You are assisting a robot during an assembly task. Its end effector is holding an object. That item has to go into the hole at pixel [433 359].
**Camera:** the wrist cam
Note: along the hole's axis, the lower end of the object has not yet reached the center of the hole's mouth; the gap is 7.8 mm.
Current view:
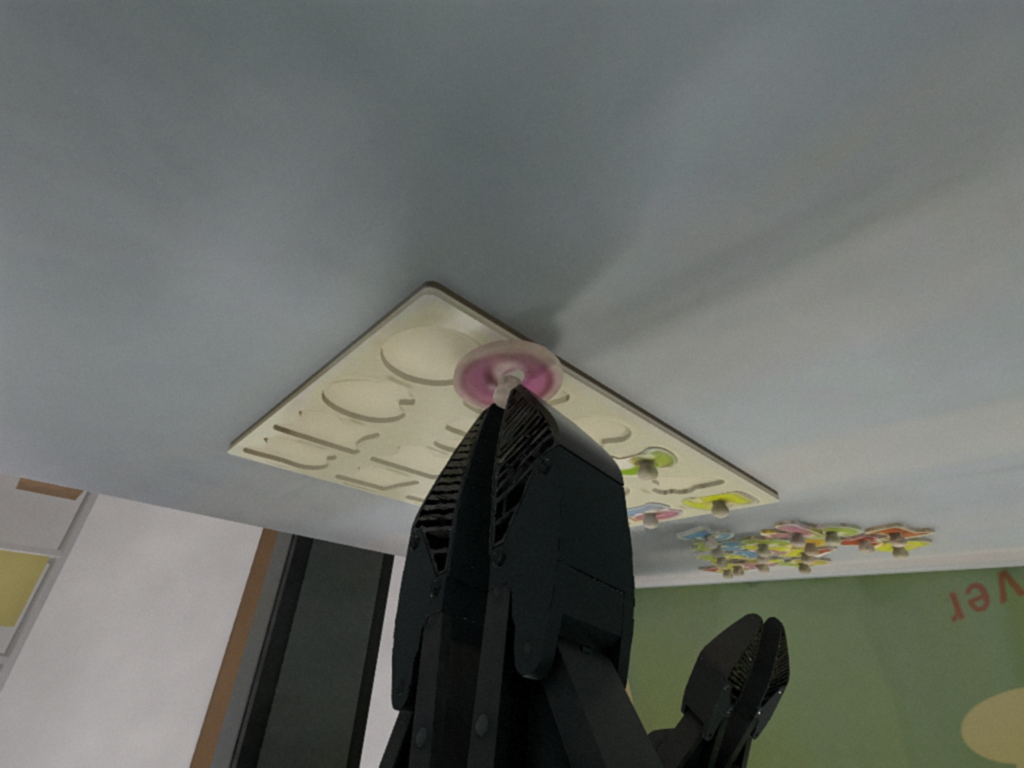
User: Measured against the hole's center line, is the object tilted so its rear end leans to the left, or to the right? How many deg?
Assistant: 1° left

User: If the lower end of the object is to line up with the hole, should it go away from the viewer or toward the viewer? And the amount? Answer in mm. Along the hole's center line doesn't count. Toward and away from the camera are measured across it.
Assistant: 6.2 mm away

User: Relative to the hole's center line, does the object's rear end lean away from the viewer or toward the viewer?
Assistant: toward

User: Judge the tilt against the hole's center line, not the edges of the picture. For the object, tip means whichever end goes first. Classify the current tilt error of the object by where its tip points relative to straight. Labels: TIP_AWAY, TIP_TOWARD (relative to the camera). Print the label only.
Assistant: TIP_AWAY
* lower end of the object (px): (506, 376)
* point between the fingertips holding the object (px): (512, 399)
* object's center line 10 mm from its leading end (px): (504, 397)
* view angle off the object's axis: 52°
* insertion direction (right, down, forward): [0.05, -0.86, 0.50]
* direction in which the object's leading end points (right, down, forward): [0.06, -0.80, 0.60]
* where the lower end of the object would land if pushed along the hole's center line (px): (507, 359)
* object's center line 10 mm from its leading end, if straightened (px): (504, 398)
